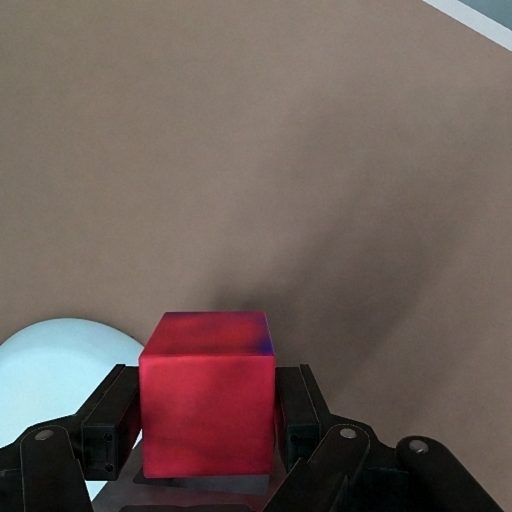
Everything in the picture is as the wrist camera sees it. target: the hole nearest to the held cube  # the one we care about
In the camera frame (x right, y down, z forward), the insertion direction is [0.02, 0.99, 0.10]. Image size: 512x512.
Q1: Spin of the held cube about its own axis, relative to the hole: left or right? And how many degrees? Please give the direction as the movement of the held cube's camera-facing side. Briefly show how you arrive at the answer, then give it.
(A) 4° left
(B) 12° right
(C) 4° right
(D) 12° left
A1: Across its leading end, its midline runs from [156, 437] to [267, 434]
Matched to the hole, that would run from [160, 429] to [267, 442]
So it's rolled about 12° right
Answer: B
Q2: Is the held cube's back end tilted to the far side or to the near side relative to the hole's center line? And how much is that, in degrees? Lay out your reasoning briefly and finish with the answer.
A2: If it were straight, the held cube would be seen about 59° from end-on
It's seen about 55° from end-on
Its back end leans 59 - 55 = 4° to the near side, so its leading end points to the far side
Answer: 4° to the near side
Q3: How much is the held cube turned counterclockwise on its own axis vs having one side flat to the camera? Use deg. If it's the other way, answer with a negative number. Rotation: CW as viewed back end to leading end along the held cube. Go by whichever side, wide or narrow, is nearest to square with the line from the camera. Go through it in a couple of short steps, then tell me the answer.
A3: Across its leading end, its midline runs from [156, 437] to [267, 434]
Square to the camera, that would run from [156, 439] to [267, 432]
So it's rolled about 4° clockwise
Answer: -4
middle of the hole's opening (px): [215, 446]
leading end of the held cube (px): [212, 435]
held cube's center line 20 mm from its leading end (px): [212, 394]
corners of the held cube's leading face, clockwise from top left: [167, 405], [263, 403], [273, 476], [142, 480]
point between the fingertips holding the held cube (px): [214, 380]
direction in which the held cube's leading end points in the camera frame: [-0.01, 0.98, 0.17]
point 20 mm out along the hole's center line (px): [213, 403]
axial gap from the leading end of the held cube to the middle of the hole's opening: 4.9 mm
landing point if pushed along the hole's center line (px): [213, 446]
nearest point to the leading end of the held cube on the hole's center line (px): [214, 435]
